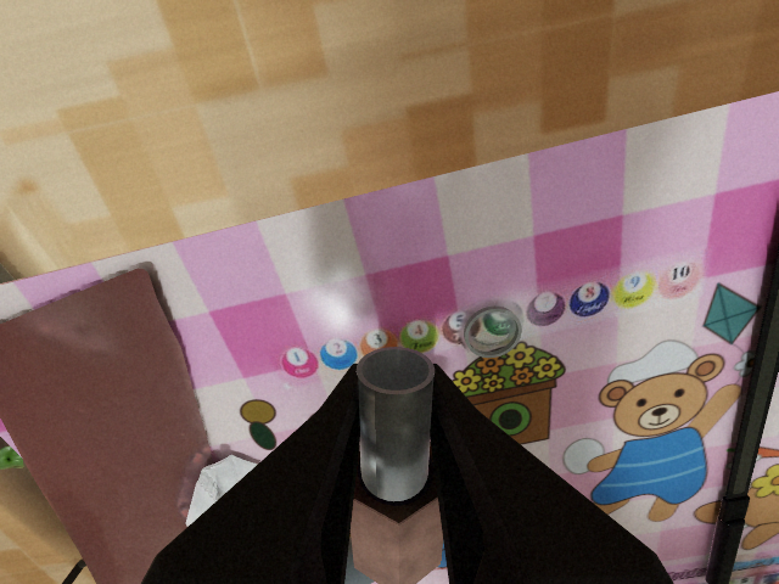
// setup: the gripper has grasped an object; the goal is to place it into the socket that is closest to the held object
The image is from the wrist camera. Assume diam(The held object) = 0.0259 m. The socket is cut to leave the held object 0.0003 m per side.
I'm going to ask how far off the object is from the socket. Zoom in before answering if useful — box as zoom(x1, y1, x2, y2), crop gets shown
zoom(250, 330, 480, 560)
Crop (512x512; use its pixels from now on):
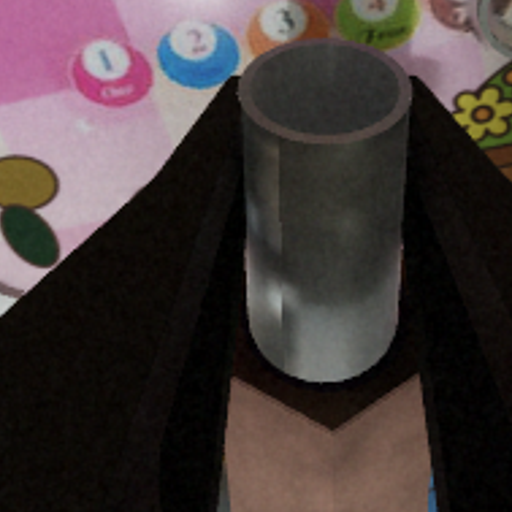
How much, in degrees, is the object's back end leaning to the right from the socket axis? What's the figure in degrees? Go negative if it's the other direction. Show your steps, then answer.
Leading end at (322, 308)
30 mm back along its center line: (324, 174)
If it were straight, that would be at (321, 176)
The difference has a component of 2.7 px to the right
At about 6.3 px/mm, that's 2.7 / 6.3 = 0.4 mm
Its back end leans asin(0.4 / 30) = 1° that way, so its leading end points to the left
Answer: 1
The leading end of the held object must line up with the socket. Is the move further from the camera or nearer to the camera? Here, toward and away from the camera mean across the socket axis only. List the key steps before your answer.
Leading end at (322, 308), socket at (325, 306)
Gap along the axis ≈ 3.4 mm
Pushed straight in, it lands at (322, 322)
Its miss has a component of 15.6 px nearer to the camera
Scale that way ≈ 5.11 px/mm
Offset = 15.6 / 5.11 = 3.1 mm
Answer: further
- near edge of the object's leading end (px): (323, 382)
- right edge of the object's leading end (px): (397, 309)
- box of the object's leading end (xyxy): [248, 248, 397, 382]
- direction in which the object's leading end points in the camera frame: [0.00, 0.92, 0.38]
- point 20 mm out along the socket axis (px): (324, 224)
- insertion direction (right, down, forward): [0.01, 0.92, 0.39]
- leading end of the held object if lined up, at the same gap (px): (325, 293)
